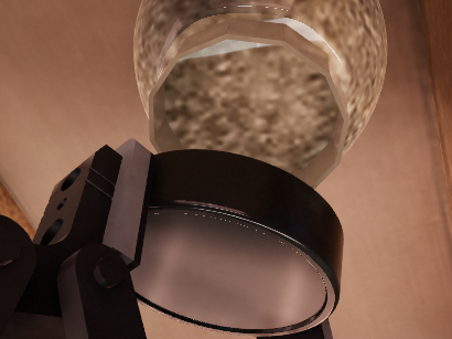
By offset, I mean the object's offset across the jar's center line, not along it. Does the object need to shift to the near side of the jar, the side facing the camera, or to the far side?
near
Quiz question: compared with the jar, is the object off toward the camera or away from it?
Away from it
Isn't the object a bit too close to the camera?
No
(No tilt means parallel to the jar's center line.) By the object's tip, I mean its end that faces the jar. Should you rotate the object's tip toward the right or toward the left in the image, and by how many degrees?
Toward the left, 3.0°
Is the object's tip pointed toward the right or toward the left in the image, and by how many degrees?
Toward the right, 3.0°
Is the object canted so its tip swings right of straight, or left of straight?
Right
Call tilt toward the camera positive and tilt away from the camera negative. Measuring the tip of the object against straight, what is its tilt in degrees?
+15.0°
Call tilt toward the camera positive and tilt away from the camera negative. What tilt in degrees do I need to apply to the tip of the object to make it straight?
-15.0°
